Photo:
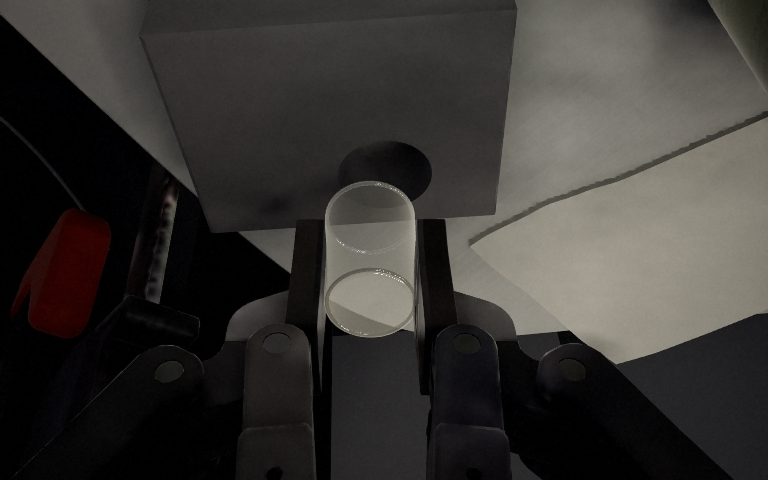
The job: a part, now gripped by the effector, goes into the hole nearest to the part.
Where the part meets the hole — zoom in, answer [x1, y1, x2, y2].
[240, 50, 530, 340]
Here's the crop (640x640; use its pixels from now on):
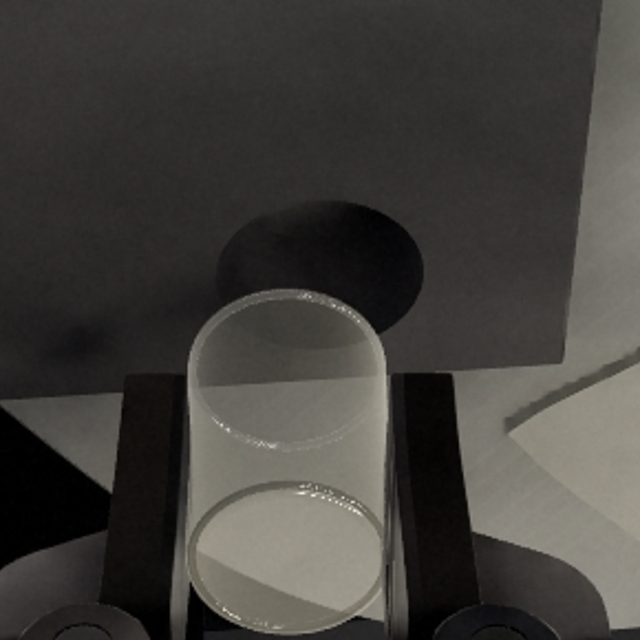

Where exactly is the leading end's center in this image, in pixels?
[287, 370]

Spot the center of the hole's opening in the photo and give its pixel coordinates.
[319, 278]

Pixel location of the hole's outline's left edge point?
[215, 284]

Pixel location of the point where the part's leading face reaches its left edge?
[188, 375]

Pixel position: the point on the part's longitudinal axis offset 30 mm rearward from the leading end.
[289, 538]

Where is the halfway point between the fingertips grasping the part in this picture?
[288, 446]

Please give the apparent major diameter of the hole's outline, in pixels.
209 px

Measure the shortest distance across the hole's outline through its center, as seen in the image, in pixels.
149 px

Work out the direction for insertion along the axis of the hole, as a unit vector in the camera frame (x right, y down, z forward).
[-0.04, -0.76, 0.64]

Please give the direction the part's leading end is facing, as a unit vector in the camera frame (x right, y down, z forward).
[-0.03, -0.62, 0.78]

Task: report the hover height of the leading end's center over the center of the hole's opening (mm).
6.7 mm

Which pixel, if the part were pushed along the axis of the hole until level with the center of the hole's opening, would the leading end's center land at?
[285, 330]

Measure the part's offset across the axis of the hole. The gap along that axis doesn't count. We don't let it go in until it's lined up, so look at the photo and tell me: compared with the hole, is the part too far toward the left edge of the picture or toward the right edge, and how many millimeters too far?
Toward the left edge, 4.5 mm

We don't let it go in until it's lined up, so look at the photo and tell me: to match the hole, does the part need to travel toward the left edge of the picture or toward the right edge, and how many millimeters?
Toward the right edge, 4.5 mm

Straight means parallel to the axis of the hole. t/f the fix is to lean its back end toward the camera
false

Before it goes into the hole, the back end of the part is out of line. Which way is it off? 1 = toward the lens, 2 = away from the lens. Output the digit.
1

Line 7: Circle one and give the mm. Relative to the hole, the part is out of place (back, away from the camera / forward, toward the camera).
Back, away from the camera, 8.8 mm

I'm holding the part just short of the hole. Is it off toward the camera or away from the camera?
It's off away from the camera.

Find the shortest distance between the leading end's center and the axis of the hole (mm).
9.9 mm
